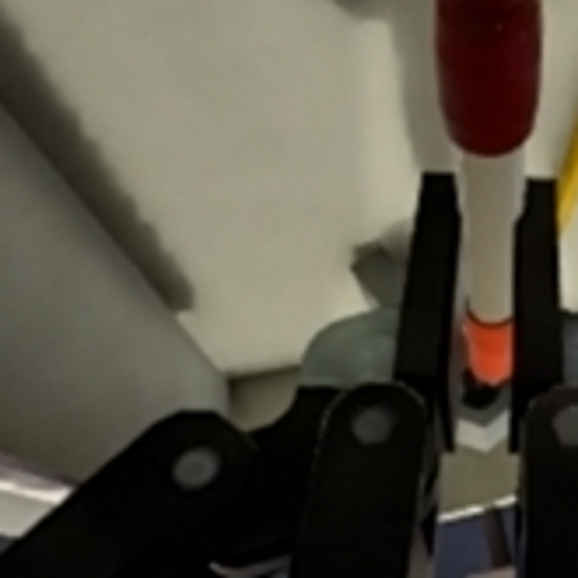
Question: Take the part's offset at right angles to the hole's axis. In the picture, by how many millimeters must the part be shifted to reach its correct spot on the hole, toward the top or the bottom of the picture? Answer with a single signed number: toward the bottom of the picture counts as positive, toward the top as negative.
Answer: +2.2 mm
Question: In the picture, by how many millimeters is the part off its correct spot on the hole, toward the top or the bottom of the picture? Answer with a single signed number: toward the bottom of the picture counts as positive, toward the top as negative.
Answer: -2.2 mm
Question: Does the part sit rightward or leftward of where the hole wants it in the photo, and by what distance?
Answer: Rightward, 4.2 mm
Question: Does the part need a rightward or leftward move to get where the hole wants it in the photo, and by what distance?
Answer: Leftward, 4.2 mm
